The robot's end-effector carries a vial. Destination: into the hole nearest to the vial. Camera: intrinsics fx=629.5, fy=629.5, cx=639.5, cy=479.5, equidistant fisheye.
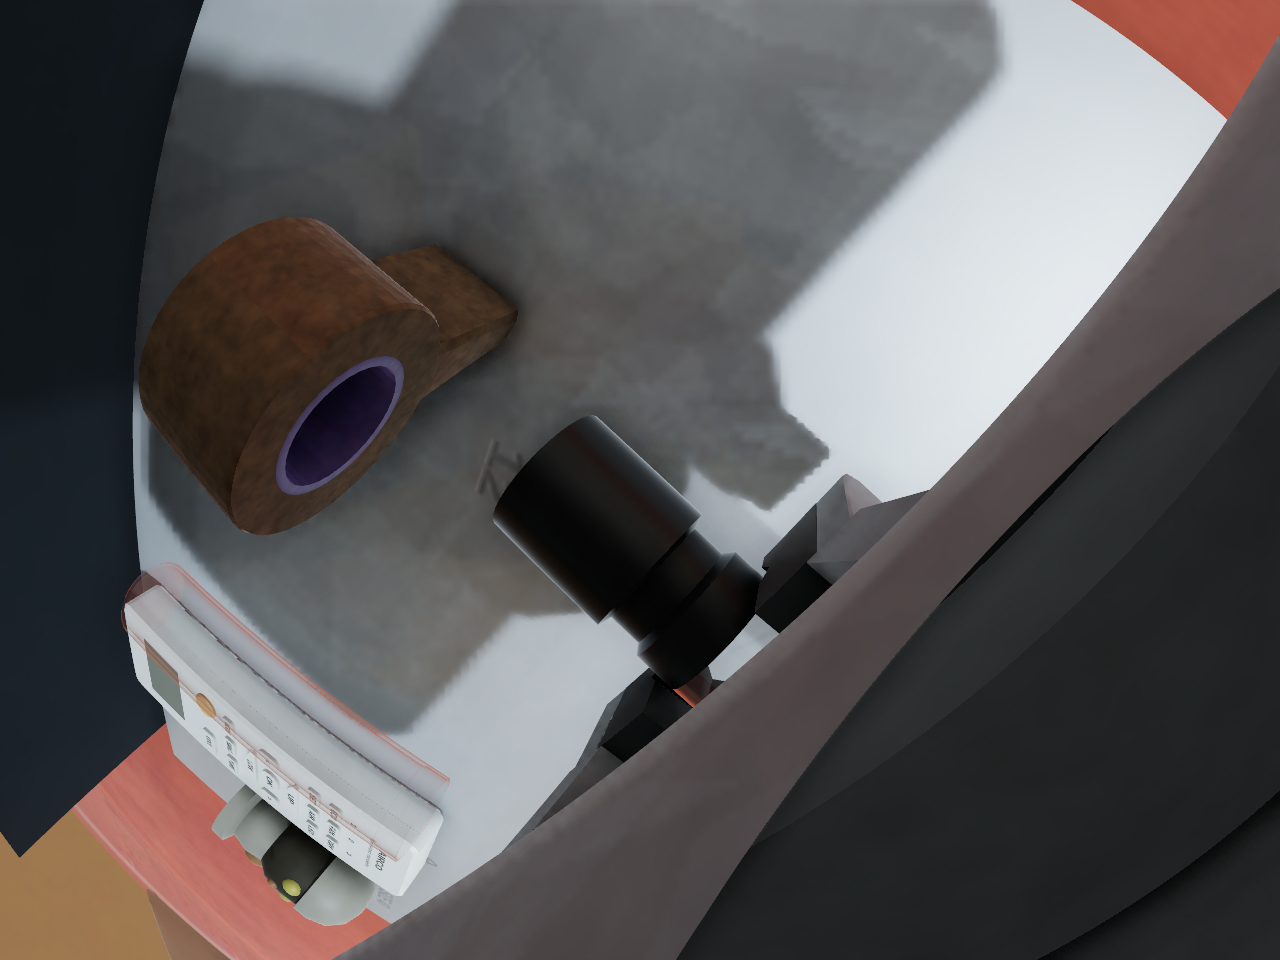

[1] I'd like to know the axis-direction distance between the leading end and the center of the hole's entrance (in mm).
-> 24 mm
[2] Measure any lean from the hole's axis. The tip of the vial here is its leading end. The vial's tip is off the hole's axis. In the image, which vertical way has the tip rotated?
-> Up
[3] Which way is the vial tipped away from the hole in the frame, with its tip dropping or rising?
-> rising
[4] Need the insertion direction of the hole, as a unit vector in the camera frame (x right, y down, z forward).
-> [-0.77, -0.64, 0.01]
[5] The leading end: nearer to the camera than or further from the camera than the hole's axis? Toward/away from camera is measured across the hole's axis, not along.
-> further
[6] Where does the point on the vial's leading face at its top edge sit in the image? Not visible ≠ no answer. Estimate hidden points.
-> [597, 419]
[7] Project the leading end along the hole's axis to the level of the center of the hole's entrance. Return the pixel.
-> [414, 357]
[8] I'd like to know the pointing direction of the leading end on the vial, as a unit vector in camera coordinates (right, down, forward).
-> [-0.73, -0.68, 0.12]
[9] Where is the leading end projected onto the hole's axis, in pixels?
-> [474, 550]
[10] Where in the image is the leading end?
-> [546, 470]
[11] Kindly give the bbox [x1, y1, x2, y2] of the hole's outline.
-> [285, 366, 395, 485]
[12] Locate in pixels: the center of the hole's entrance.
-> [342, 427]
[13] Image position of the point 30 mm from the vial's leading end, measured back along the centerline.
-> [721, 636]
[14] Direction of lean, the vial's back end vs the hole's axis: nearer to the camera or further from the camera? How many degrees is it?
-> nearer, 6 degrees
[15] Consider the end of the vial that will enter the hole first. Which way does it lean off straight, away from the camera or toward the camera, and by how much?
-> Away from the camera, 6°
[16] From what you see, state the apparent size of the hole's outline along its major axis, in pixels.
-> 151 px
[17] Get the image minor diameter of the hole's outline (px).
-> 61 px
